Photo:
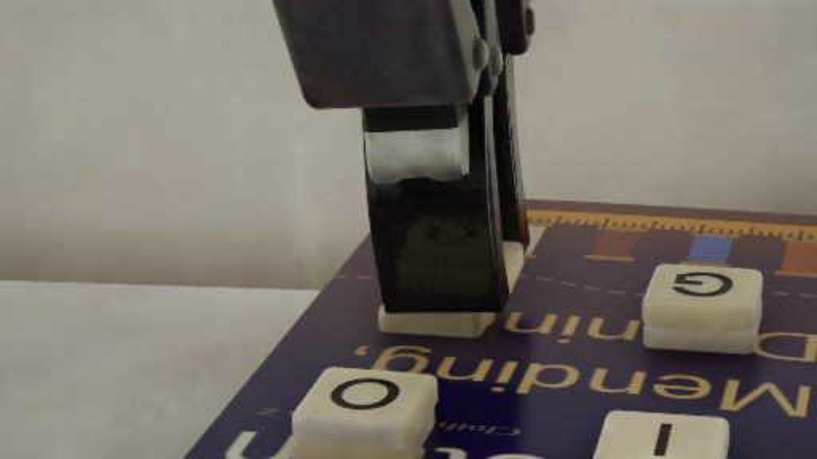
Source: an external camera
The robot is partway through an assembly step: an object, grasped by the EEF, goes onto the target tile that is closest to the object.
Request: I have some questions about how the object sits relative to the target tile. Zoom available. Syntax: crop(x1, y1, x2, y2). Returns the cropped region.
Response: crop(320, 150, 620, 450)
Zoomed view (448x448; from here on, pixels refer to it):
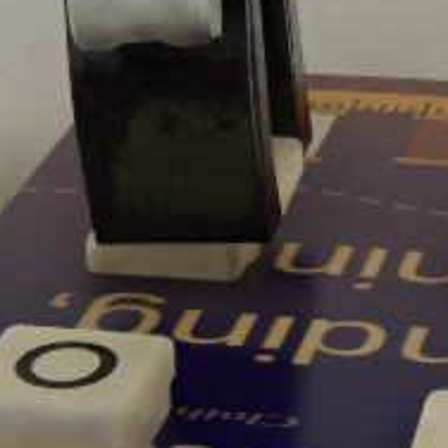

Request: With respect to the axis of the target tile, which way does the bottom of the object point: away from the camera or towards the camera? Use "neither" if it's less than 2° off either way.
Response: neither

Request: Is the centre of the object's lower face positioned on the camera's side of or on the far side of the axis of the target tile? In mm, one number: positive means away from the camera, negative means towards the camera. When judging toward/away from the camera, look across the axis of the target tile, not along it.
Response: -0.2

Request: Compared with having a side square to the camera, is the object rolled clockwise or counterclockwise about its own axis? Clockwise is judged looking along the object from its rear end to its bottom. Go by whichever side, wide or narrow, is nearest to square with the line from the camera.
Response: clockwise

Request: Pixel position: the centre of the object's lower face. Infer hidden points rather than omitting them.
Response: (215, 193)

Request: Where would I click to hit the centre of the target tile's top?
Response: (177, 214)

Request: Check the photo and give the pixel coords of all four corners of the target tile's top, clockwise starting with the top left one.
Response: (122, 182), (270, 190), (237, 249), (81, 239)

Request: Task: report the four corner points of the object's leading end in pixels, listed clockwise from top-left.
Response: (155, 163), (305, 168), (279, 225), (122, 219)

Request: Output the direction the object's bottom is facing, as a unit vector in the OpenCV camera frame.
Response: [0.05, 0.94, 0.34]

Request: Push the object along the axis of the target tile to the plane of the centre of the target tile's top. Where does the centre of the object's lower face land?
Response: (216, 214)
